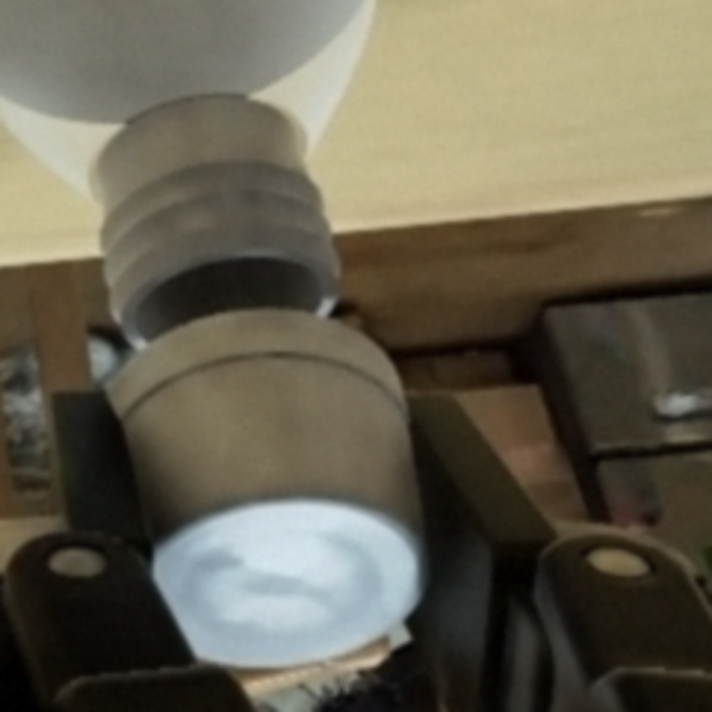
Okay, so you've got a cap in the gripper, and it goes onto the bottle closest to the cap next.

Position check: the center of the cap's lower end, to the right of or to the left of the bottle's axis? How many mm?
0 mm

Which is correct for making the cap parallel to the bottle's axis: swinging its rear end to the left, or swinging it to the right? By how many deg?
2° right

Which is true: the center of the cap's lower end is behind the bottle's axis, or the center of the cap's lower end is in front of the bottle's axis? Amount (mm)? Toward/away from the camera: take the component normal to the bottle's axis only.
1 mm behind

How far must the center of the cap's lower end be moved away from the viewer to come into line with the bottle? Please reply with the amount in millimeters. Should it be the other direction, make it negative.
-1

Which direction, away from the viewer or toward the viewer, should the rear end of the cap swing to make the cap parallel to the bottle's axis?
away

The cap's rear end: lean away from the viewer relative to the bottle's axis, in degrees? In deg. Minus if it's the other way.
-15
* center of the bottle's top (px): [228, 309]
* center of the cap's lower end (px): [249, 413]
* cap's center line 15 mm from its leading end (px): [268, 522]
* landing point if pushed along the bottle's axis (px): [228, 313]
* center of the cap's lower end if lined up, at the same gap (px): [250, 409]
